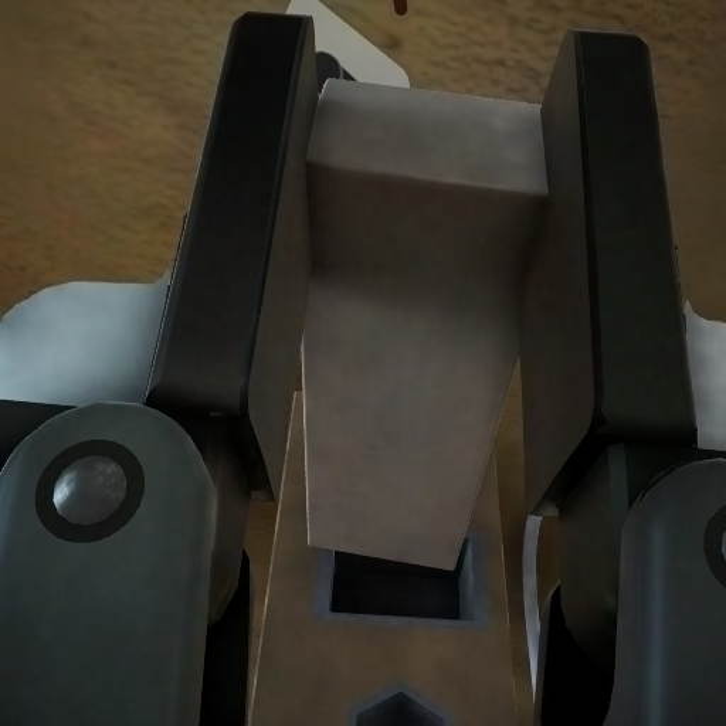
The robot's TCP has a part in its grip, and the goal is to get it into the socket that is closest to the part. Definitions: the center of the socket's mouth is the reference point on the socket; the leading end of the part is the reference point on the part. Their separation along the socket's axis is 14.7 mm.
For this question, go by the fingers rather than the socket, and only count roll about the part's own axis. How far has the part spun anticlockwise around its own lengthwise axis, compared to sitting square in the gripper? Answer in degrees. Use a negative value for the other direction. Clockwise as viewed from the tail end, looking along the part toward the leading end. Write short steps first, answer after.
Across its leading end, its midline runs from x=316, y=507 to x=458, y=531
Square in the fingers, that would run from x=315, y=513 to x=458, y=525
So it's rolled about 5° clockwise
So: -5
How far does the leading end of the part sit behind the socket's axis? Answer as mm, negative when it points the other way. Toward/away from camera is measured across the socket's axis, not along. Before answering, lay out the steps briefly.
Leading end at x=386, y=519, socket at x=402, y=573
Gap along the axis ≈ 14.7 mm
Pushed straight in, it lands at x=381, y=560
Its miss has a component of 9.2 px away from the viewer
Scale that way ≈ 5.04 px/mm
Offset = 9.2 / 5.04 = 1.8 mm
So: 1.8
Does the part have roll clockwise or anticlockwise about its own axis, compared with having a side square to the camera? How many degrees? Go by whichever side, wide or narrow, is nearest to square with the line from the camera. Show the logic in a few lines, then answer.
Across its leading end, its midline runs from x=316, y=507 to x=458, y=531
Square to the camera, that would run from x=316, y=509 to x=458, y=529
So it's rolled about 2° clockwise
So: Clockwise, 2 degrees
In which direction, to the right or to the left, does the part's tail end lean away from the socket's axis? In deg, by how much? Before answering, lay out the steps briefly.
Leading end at x=386, y=519
50 mm back along its center line: x=413, y=315
If it were straight, that would be at x=413, y=305
The difference has a component of 2.0 px to the right
At about 8.4 px/mm, that's 2.0 / 8.4 = 0.2 mm
Its tail end leans asin(0.2 / 50) = 0° that way
So: 0 degrees
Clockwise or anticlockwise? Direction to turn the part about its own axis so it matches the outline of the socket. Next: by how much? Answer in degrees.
Anticlockwise, 7 degrees
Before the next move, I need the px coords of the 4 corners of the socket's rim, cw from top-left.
x=334, y=529, x=470, y=538, x=475, y=621, x=328, y=612
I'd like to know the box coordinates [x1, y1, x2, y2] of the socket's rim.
[328, 529, 475, 621]
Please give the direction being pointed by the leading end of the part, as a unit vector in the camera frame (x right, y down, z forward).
[-0.04, 0.64, 0.77]
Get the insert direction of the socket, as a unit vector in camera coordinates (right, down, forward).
[-0.04, 0.67, 0.74]
